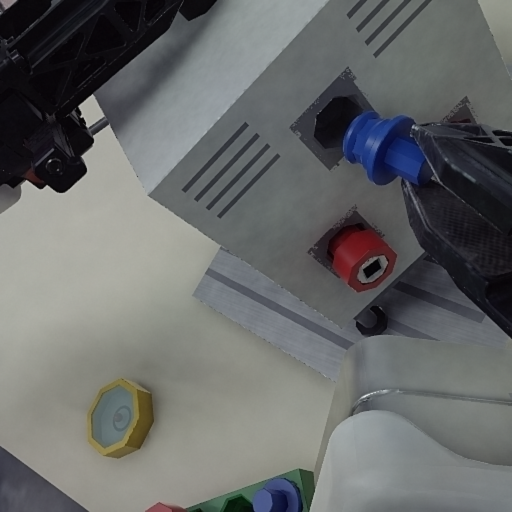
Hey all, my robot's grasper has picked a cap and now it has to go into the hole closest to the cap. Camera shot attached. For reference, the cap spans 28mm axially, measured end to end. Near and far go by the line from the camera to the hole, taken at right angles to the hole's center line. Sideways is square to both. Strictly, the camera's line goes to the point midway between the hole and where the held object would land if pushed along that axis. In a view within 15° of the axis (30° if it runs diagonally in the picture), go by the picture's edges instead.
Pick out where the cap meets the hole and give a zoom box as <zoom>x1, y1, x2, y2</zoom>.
<zoom>220, 40, 420, 240</zoom>
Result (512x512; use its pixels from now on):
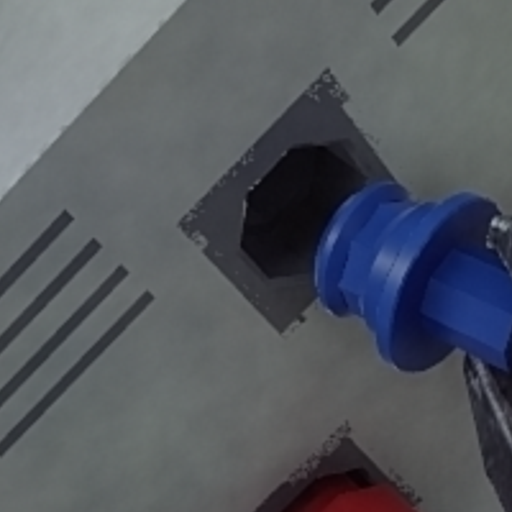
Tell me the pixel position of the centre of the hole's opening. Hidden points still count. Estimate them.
(306, 215)
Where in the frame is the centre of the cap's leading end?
(351, 243)
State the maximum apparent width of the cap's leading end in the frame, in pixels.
137 px
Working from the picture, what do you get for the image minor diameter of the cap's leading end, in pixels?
68 px
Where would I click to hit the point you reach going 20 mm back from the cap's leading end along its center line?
(480, 302)
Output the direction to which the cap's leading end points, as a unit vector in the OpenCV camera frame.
[-0.68, -0.48, 0.55]
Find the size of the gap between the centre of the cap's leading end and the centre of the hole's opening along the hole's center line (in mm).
10.7 mm
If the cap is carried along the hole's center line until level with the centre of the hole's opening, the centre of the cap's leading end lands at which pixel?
(308, 209)
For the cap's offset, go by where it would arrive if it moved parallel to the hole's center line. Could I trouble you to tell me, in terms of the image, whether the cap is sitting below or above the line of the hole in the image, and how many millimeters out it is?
Above, 0.7 mm
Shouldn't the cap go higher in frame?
No
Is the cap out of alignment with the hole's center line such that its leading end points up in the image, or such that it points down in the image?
Down
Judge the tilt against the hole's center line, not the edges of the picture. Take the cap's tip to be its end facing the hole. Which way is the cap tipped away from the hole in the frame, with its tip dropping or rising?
dropping
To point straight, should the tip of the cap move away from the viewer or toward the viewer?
away
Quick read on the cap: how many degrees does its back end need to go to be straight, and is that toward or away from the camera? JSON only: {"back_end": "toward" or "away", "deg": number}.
{"back_end": "toward", "deg": 15}
